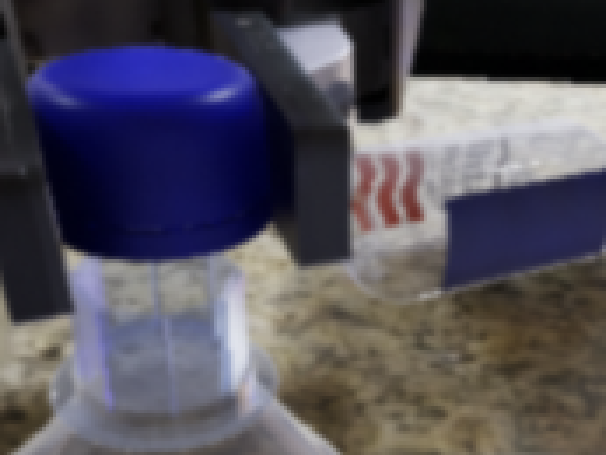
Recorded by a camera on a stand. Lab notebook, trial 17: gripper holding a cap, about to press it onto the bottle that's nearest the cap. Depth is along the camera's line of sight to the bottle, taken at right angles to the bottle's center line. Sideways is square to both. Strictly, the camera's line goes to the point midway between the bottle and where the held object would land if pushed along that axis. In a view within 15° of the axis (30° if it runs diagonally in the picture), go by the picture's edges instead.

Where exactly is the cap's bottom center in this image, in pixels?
(163, 218)
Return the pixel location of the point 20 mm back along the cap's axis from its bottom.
(144, 73)
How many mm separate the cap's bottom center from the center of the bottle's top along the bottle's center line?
8.9 mm
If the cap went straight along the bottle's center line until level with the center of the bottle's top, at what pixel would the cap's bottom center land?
(168, 274)
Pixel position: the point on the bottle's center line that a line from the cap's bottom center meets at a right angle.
(150, 219)
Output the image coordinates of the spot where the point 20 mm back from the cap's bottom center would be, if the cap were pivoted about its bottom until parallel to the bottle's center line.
(149, 78)
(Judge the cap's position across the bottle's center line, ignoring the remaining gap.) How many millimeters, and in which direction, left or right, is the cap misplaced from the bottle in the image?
1.7 mm, right
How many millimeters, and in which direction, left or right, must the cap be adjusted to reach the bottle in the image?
1.7 mm, left
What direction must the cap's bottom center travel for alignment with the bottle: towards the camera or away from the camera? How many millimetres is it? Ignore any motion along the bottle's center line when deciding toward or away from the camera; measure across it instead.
towards, 0.2 mm
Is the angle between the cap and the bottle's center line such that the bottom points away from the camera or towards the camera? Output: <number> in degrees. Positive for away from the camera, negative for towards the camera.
-5
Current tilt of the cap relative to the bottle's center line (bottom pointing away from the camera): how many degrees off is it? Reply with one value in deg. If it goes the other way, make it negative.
-5
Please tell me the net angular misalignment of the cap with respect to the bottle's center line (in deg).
6°
